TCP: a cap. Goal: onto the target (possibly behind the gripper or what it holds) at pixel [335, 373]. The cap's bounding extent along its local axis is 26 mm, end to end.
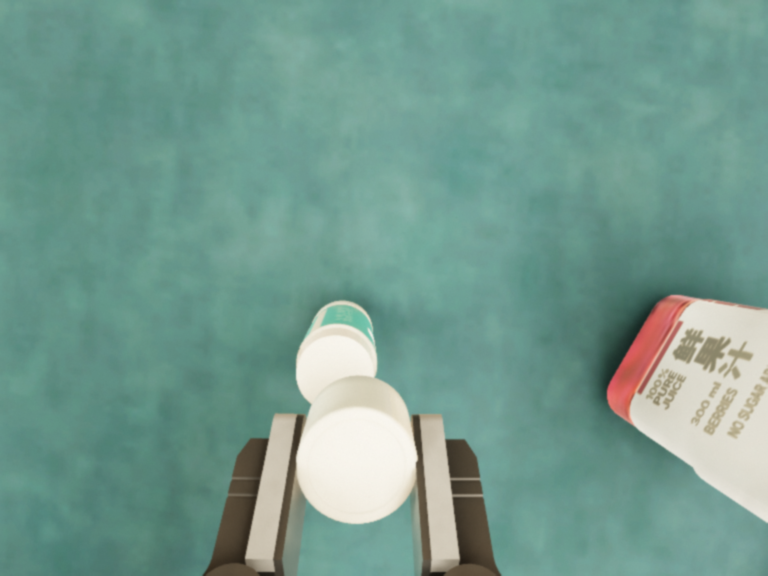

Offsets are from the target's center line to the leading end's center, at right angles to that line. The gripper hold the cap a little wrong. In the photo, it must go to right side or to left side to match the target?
Left side
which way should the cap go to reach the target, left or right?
left
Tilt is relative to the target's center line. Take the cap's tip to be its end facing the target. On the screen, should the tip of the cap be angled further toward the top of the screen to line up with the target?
No
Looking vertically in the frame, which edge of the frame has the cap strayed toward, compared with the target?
The bottom edge
